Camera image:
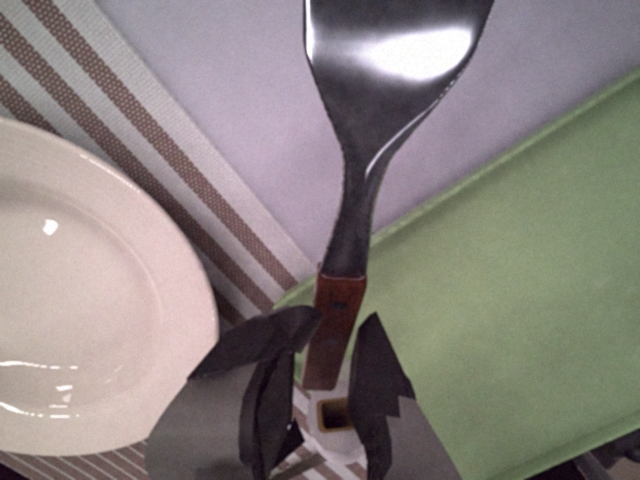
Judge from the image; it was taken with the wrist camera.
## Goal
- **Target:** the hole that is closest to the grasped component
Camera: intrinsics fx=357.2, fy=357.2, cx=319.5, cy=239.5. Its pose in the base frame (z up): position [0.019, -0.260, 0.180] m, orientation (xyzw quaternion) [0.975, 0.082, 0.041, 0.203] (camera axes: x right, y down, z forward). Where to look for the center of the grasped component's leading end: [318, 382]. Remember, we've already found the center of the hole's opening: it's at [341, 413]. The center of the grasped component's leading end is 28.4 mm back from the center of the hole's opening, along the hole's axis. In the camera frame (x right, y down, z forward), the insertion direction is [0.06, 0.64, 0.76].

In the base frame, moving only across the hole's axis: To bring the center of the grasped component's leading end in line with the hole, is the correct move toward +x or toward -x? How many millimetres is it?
10 mm +x
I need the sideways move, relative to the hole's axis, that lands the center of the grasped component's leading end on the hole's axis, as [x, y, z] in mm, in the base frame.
[9.9, -0.7, 6.9]
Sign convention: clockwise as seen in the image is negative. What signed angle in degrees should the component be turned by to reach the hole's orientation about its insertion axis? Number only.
6
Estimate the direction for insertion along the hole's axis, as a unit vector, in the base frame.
[0.24, -0.87, -0.44]
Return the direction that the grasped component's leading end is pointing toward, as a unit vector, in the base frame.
[0.11, -0.87, -0.48]
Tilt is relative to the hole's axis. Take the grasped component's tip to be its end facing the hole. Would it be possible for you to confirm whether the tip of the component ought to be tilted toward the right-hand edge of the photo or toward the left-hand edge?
It ought to be tilted toward the right-hand edge.
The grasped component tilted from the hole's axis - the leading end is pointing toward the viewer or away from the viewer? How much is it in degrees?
4 degrees away
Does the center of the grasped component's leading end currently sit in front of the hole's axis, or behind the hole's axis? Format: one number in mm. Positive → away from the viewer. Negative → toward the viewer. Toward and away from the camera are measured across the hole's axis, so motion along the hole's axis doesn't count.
8
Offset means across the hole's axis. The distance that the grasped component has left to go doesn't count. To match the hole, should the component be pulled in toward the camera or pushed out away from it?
Pulled in
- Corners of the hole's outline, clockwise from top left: [320, 402], [358, 398], [362, 425], [322, 430]
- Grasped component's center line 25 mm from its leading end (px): [321, 364]
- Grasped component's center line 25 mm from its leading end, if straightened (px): [314, 362]
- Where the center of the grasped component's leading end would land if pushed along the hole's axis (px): [321, 400]
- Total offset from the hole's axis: 12 mm
